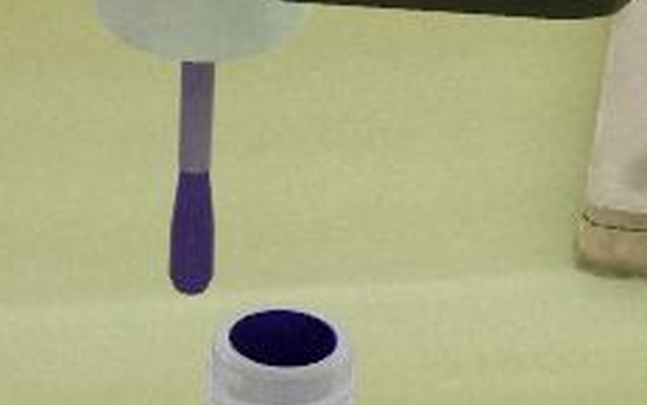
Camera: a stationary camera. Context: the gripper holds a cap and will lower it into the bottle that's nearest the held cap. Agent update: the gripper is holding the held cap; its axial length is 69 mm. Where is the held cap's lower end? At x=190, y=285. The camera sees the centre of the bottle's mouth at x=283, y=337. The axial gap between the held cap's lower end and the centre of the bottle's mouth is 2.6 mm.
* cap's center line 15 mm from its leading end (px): x=195, y=139
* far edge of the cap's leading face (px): x=191, y=272
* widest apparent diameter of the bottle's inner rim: 106 px
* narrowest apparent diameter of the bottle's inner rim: 57 px
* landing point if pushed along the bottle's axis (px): x=189, y=311
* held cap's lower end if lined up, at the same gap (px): x=284, y=311
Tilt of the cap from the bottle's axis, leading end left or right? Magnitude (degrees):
0 degrees
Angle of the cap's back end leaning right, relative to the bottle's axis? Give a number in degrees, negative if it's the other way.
0
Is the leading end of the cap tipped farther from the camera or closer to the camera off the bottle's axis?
farther
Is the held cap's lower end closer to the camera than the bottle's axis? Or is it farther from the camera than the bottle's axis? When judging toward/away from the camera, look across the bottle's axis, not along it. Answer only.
farther
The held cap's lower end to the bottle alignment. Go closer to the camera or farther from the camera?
closer
